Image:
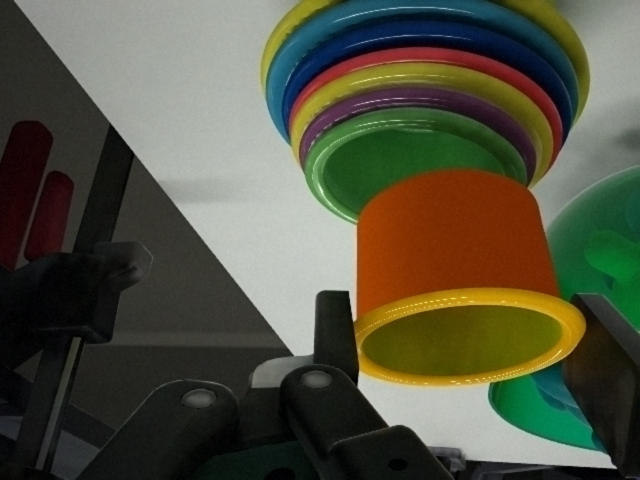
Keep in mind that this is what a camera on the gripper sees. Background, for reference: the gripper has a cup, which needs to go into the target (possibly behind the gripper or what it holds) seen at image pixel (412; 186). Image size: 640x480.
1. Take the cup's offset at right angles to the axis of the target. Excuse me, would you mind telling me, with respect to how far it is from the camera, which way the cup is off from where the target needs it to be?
Too near the camera
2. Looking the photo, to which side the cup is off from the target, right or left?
Right
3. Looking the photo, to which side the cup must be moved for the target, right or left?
Left
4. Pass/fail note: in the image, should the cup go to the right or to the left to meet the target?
To the left
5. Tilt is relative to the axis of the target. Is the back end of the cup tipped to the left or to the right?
right
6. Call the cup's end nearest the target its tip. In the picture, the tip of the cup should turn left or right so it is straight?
right
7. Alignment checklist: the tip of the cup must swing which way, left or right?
right
